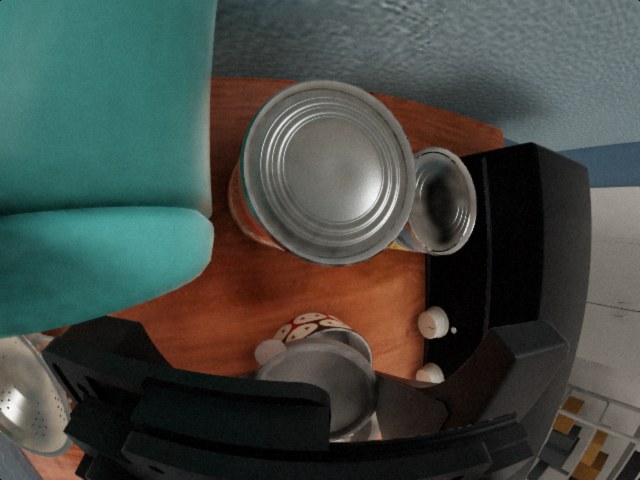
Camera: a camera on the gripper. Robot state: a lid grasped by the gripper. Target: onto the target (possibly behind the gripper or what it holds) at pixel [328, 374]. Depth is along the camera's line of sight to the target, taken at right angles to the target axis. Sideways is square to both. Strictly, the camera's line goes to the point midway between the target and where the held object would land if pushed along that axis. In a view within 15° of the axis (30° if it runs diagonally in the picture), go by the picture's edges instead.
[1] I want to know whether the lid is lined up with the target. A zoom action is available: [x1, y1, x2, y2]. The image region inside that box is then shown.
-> [190, 230, 440, 480]
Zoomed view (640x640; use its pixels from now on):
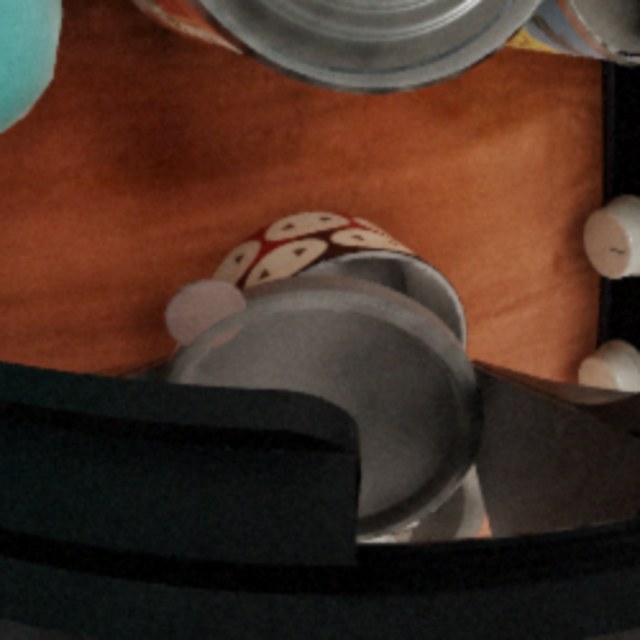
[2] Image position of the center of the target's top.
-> [355, 369]
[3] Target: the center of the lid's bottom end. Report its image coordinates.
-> [319, 412]
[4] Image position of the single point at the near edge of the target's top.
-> [288, 277]
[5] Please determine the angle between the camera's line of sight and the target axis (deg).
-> 38°
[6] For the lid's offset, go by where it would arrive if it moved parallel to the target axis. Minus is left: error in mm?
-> -12.2 mm
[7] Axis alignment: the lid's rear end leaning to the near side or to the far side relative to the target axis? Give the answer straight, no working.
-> Near side
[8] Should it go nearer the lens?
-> No
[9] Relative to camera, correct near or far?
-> Far
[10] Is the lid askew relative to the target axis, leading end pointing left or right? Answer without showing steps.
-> Right
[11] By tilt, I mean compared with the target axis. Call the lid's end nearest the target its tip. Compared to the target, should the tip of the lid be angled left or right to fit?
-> Left.
